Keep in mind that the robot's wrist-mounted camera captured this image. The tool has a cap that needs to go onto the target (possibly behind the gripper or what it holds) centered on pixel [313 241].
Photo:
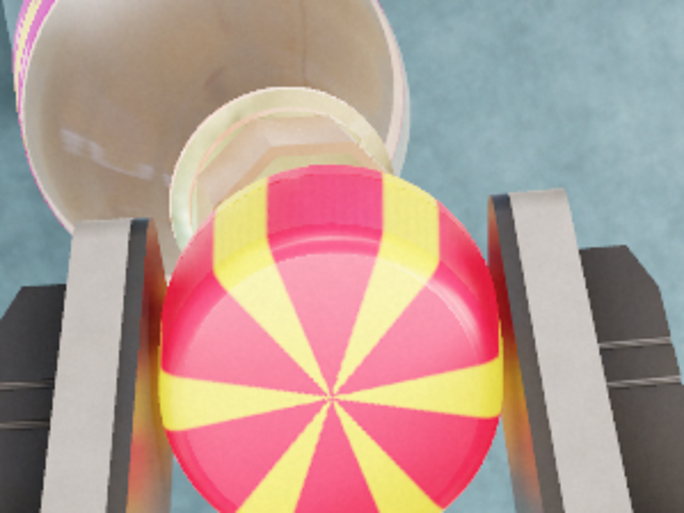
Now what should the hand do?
Tilt the cap's rear end 12° to the right, pivoting on its leading end. Move the cap 7.7 mm to the right and 5.8 mm toward the bottom of the picture. Then slide it straight on.
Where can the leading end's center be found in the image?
(331, 325)
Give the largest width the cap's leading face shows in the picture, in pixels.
334 px
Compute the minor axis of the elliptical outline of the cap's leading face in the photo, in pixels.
317 px
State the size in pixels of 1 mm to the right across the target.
8.1
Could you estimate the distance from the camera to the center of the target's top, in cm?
21.2 cm
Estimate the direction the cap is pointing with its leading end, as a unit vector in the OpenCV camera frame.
[-0.02, -0.17, 0.98]
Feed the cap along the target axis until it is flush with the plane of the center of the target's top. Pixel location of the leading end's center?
(250, 198)
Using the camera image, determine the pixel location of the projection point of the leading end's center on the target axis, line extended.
(409, 377)
